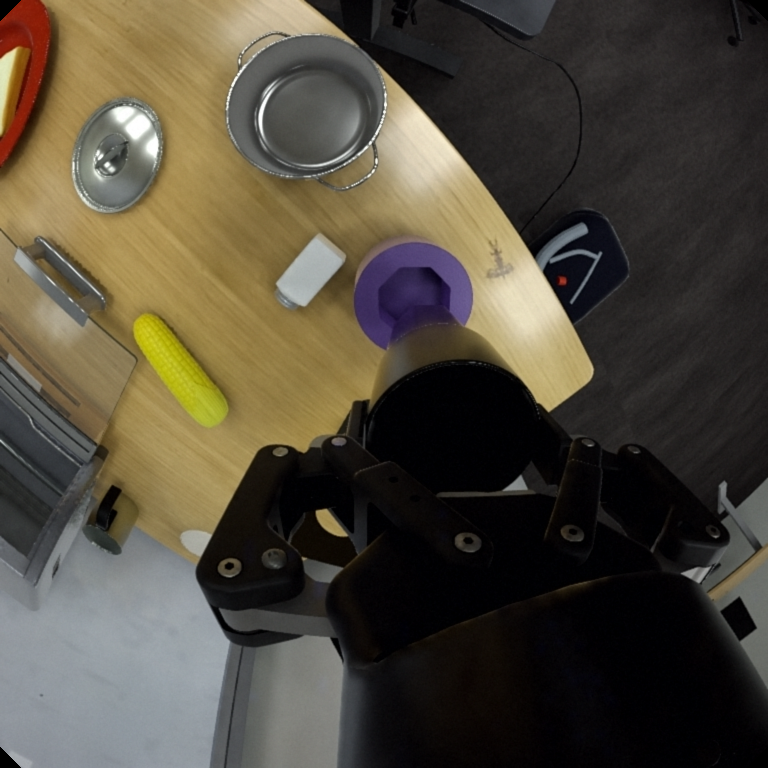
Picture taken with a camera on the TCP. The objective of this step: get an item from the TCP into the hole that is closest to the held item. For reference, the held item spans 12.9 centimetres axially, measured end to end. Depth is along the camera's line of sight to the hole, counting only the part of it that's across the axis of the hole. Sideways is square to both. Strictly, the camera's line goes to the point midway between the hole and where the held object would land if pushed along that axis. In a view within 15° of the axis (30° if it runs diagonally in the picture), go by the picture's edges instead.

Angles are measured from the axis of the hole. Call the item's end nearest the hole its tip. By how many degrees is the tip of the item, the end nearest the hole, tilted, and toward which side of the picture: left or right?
2° to the right
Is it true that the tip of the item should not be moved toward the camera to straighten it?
No
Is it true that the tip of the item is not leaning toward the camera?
Yes
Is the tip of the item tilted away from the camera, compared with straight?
Yes
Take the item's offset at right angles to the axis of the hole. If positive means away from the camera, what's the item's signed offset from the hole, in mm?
+12.2 mm
